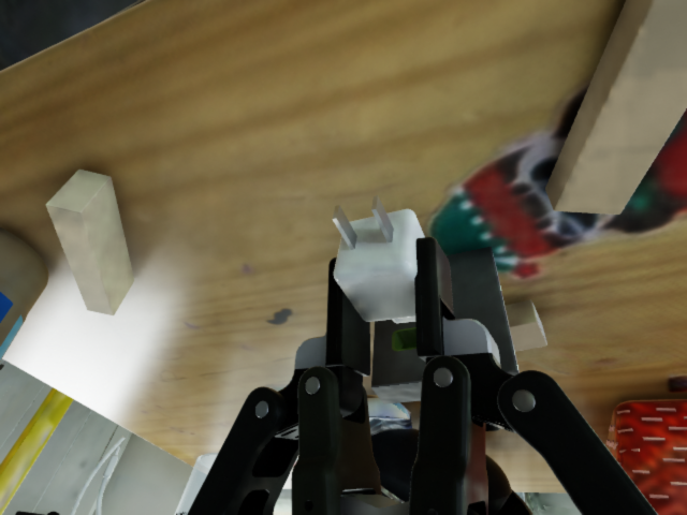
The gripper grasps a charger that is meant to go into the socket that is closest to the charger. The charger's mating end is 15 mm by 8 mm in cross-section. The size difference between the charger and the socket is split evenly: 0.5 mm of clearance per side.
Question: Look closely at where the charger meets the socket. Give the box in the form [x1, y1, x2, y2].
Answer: [330, 220, 510, 400]
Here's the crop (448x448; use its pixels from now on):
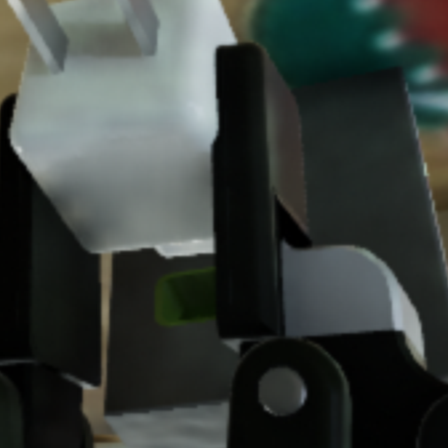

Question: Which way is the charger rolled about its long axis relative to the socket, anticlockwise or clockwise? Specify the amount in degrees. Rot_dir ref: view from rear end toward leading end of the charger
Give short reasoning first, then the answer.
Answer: Across its leading end, its midline runs from (161, 241) to (254, 230)
Matched to the socket, that would run from (161, 244) to (254, 227)
So it's rolled about 4° clockwise
So: 4° clockwise

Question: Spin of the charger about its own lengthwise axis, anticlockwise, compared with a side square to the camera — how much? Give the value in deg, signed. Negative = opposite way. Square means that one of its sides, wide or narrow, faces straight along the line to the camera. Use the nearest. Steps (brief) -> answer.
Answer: Across its leading end, its midline runs from (161, 241) to (254, 230)
Square to the camera, that would run from (164, 258) to (249, 213)
So it's rolled about 25° clockwise
So: -25

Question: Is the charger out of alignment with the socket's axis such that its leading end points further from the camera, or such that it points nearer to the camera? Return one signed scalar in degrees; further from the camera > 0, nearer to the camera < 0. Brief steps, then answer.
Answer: If it were straight, the charger would be seen about 39° from end-on
It's seen about 38° from end-on
Its rear end leans 39 - 38 = 1° nearer to the camera, so its leading end points further from the camera
So: 1

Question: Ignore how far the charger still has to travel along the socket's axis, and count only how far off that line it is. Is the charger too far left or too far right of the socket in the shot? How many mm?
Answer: Right, 4.3 mm

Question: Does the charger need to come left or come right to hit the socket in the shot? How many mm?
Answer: Left, 4.3 mm

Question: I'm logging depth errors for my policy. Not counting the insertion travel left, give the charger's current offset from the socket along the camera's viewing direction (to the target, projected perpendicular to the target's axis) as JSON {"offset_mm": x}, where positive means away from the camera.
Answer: {"offset_mm": -2.8}

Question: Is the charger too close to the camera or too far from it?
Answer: Too close
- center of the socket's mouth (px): (207, 294)
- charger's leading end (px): (207, 236)
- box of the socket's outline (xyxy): [161, 264, 255, 323]
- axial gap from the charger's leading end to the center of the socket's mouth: 17.0 mm
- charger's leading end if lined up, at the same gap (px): (175, 236)
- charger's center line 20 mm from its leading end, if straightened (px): (166, 155)
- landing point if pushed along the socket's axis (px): (236, 295)
